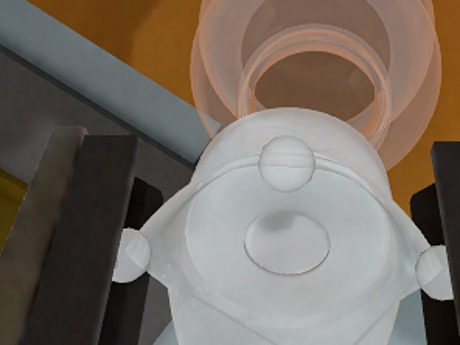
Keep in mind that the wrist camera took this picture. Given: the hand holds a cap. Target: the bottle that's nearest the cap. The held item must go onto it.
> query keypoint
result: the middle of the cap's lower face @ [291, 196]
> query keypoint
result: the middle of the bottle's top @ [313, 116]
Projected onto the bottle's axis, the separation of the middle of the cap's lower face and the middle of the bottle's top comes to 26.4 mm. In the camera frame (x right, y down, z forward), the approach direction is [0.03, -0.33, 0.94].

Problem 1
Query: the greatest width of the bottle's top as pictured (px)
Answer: 152

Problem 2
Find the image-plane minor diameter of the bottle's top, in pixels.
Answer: 141

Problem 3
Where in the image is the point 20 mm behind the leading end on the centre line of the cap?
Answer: [285, 264]

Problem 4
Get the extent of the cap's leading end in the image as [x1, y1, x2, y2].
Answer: [194, 107, 388, 272]

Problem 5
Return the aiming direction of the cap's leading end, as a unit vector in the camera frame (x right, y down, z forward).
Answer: [0.03, -0.41, 0.91]

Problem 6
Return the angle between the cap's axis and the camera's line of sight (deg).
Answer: 34

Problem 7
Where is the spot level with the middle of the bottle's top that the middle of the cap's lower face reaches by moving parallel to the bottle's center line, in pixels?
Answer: [296, 144]

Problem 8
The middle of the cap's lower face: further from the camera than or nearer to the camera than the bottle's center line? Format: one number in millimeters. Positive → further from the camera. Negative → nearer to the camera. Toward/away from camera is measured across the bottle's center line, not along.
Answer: +7.6

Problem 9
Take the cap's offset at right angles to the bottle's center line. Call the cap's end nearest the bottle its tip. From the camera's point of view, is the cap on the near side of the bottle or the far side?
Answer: The far side.

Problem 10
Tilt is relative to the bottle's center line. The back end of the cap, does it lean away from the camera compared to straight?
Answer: Yes

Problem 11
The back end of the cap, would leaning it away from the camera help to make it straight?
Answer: No

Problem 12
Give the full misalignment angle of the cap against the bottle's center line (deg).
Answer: 5
